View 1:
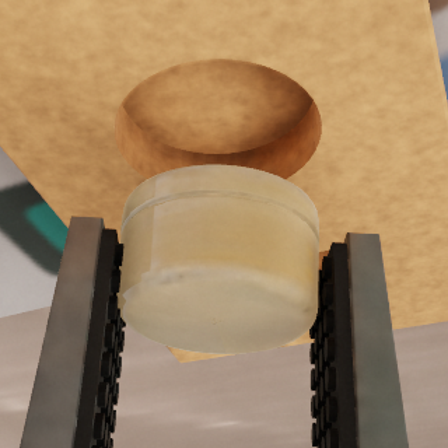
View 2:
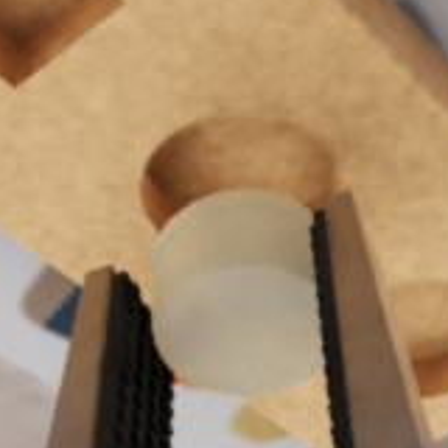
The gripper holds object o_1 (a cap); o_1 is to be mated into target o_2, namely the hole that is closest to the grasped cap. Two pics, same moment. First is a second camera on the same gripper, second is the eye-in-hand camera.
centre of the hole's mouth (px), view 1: (217, 134)
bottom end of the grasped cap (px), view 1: (220, 216)
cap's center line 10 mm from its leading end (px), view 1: (217, 275)
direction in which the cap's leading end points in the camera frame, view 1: [0.05, -0.81, 0.59]
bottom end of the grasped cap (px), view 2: (243, 262)
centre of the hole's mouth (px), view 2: (242, 191)
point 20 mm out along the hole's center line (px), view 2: (245, 275)
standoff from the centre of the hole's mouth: 17 mm
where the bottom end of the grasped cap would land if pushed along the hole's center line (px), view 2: (241, 192)
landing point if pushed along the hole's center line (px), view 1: (219, 134)
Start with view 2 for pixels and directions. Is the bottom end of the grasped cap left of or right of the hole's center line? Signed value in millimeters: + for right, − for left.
0
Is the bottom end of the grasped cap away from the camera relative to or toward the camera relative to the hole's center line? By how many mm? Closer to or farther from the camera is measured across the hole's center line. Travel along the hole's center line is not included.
0 mm
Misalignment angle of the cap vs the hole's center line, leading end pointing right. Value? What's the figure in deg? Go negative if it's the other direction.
-0.8
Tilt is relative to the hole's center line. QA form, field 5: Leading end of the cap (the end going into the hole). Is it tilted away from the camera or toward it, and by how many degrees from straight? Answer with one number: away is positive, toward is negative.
6.2°
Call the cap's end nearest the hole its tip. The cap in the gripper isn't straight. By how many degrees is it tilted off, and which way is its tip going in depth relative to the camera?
6.2°, tip away from the camera
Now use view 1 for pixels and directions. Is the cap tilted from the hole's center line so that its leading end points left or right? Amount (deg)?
right, 3.0°
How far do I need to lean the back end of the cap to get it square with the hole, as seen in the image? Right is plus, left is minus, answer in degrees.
3.0°
